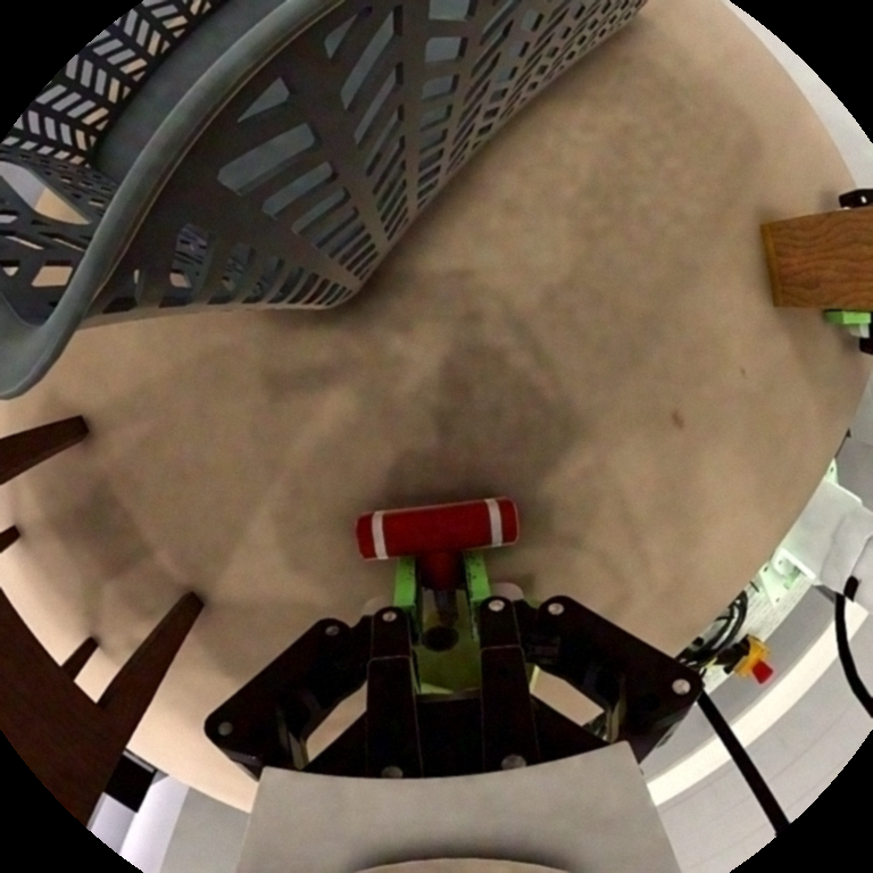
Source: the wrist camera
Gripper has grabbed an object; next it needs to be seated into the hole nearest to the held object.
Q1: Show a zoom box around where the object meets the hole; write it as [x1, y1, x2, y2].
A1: [390, 540, 530, 680]
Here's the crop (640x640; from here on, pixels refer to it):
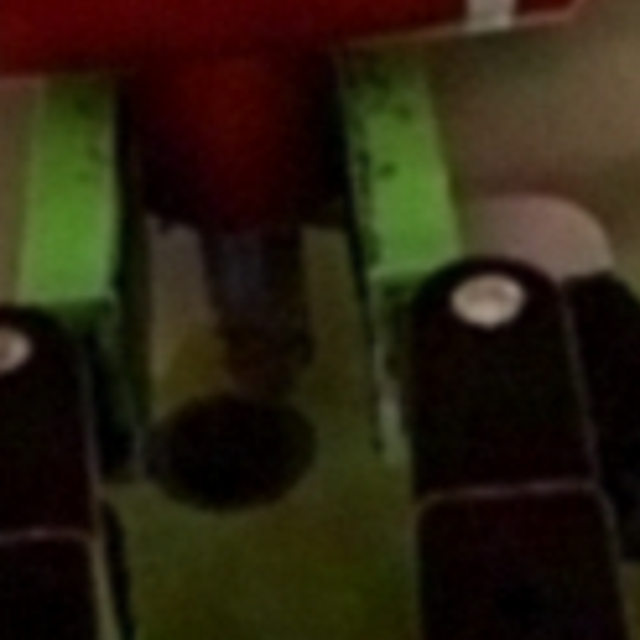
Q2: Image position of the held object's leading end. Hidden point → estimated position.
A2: (269,393)
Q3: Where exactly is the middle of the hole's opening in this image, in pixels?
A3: (230,449)
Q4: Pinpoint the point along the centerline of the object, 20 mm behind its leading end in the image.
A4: (248,218)
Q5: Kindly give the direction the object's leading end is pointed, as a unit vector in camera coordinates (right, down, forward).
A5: [0.11, 0.99, 0.04]
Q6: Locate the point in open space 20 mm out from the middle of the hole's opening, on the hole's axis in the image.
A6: (207,306)
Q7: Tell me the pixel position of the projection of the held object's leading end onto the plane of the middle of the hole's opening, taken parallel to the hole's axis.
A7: (272,413)
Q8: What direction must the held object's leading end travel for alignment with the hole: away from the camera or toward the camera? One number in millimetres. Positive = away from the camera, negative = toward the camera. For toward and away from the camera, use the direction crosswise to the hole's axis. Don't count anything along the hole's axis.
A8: -4.3
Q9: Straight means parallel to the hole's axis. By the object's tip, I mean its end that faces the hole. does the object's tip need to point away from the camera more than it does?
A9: yes
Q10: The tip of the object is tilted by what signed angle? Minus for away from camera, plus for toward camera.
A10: +13.6°
